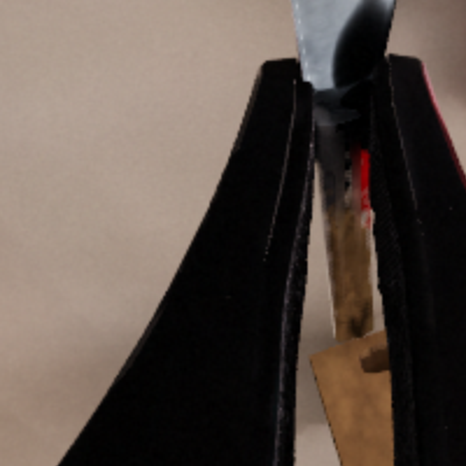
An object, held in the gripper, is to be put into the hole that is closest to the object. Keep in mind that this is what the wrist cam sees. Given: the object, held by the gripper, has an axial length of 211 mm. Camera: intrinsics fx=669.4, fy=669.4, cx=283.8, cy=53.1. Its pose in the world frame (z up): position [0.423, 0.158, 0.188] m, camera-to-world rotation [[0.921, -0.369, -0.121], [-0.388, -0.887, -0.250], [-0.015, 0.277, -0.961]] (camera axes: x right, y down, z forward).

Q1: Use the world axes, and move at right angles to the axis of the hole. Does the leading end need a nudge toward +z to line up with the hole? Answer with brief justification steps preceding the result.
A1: Move to the right ≈ 7.5 mm, along [0.97, -0.25, 0.01]
Move further from the camera ≈ -4.8 mm, along [0.13, 0.44, -0.89]
z: 7.5 × 0.01 + -4.8 × -0.89 = 4.3 mm
Final answer: yes

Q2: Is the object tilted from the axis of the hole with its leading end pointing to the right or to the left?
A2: left

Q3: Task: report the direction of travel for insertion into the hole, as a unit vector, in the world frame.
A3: [-0.22, -0.86, -0.46]

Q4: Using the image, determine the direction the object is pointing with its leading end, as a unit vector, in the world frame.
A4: [-0.24, -0.79, -0.57]

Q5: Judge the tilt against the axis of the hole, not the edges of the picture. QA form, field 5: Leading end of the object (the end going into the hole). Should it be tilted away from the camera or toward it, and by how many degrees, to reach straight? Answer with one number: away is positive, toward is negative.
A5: -8°

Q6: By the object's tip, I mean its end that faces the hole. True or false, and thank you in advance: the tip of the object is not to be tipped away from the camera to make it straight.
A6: True

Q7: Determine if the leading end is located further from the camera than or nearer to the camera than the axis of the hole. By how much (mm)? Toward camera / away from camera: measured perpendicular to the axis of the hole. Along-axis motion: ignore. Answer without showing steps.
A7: 4.8 mm further

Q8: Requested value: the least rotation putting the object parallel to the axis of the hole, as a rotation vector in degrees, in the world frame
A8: [-8, 1, 2]

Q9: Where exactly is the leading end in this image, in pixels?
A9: (354, 333)

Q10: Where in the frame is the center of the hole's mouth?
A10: (384, 356)

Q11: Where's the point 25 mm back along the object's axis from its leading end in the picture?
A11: (352, 301)

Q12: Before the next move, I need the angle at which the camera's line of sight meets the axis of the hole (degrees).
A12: 22

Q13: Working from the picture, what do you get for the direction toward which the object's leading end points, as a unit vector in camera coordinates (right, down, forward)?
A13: [0.09, 0.63, 0.77]

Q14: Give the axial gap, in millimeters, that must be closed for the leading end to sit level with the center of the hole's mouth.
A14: 5.4 mm

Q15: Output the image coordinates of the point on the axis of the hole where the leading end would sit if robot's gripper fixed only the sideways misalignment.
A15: (384, 347)

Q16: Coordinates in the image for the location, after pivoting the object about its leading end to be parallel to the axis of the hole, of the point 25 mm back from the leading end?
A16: (346, 289)

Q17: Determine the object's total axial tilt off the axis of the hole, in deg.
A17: 8
